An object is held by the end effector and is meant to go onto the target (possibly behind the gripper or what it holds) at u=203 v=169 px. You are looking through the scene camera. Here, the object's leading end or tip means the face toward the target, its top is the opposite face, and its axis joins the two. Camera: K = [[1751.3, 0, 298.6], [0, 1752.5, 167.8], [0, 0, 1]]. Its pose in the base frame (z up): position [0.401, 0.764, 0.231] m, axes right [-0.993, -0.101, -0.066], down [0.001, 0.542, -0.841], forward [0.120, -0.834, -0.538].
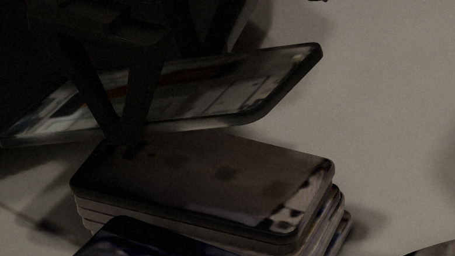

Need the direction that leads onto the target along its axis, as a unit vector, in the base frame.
[0.00, 0.00, -1.00]

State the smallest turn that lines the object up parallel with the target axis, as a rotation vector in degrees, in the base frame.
[-7, -16, 0]

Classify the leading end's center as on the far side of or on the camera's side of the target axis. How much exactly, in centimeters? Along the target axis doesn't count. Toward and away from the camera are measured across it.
1.03 cm to the far side

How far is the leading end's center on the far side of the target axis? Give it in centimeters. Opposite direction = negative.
+1.03

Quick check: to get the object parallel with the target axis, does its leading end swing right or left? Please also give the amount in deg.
14° left

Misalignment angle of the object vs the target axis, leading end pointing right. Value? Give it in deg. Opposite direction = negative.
+14

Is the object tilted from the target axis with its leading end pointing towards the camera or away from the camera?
towards

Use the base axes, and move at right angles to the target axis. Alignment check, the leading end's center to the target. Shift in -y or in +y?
+y

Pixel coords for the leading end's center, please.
[158, 101]

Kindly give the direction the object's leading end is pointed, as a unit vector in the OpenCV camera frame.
[0.32, 0.87, 0.38]

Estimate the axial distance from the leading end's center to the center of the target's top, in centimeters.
3.64

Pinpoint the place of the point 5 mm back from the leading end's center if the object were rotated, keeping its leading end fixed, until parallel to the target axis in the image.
[157, 92]

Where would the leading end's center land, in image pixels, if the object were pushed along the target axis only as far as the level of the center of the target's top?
[166, 162]
